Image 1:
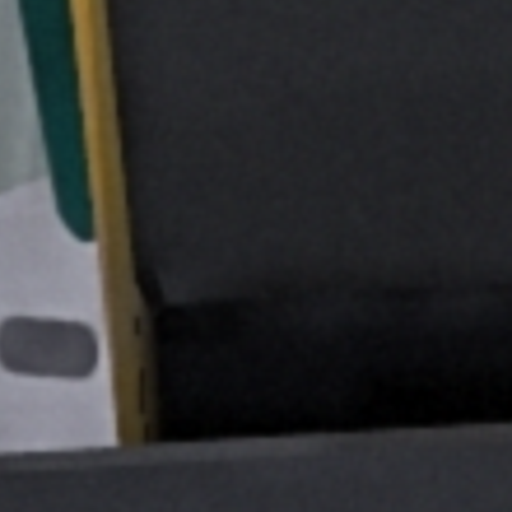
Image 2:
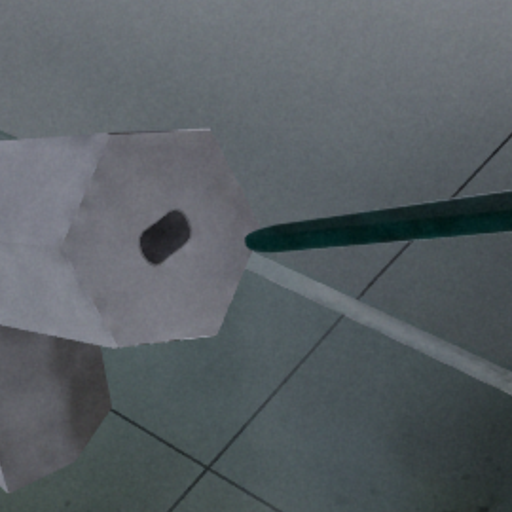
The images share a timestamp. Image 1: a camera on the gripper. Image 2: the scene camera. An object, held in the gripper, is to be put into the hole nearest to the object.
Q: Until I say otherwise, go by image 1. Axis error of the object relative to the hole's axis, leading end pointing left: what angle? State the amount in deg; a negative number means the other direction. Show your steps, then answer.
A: Leading end at (88, 231)
20 mm back along its center line: (64, 41)
If it were straight, that would be at (156, 47)
The difference has a component of 88.3 px left
At about 17.15 px/mm, that's 88.3 / 17.15 = 5.1 mm
Its rear end leans asin(5.1 / 20) = 15° that way, so its leading end points right
Answer: -15
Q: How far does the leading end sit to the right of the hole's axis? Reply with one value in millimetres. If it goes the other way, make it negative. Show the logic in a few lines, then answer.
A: Leading end at (88, 231), hole at (47, 347)
Gap along the axis ≈ 14.6 mm
Pushed straight in, it lands at (45, 347)
Its miss has a component of 2.4 px left
Scale that way ≈ 14.7 px/mm
Offset = 2.4 / 14.7 = 0.2 mm
Answer: -0.2
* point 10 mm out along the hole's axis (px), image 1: (76, 270)
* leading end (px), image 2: (250, 241)
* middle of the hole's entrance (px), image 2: (165, 237)
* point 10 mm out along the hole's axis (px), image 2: (220, 240)
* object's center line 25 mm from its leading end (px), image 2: (483, 213)
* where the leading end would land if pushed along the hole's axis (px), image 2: (166, 236)
